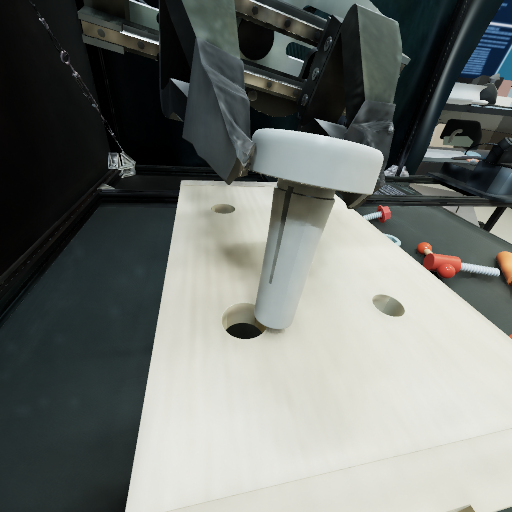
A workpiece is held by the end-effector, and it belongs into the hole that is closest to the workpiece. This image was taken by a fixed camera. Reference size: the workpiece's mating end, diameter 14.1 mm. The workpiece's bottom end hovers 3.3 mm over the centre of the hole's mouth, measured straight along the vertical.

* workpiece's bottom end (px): (273, 316)
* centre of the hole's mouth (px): (244, 319)
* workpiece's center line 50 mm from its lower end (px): (311, 164)
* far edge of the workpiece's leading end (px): (273, 305)
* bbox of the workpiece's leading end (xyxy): [253, 304, 292, 329]
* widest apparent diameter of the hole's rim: 46 px
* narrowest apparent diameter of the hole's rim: 36 px
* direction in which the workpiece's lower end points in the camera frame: [-0.18, 0.91, 0.38]
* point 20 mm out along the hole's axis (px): (248, 275)
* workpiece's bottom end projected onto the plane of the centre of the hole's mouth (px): (272, 322)
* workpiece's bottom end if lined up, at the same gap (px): (245, 313)

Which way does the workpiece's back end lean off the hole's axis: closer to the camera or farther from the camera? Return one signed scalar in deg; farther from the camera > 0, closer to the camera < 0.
12

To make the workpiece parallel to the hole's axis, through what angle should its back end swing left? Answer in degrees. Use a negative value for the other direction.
4

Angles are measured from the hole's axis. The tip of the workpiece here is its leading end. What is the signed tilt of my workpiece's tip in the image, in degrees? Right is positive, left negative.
-4°
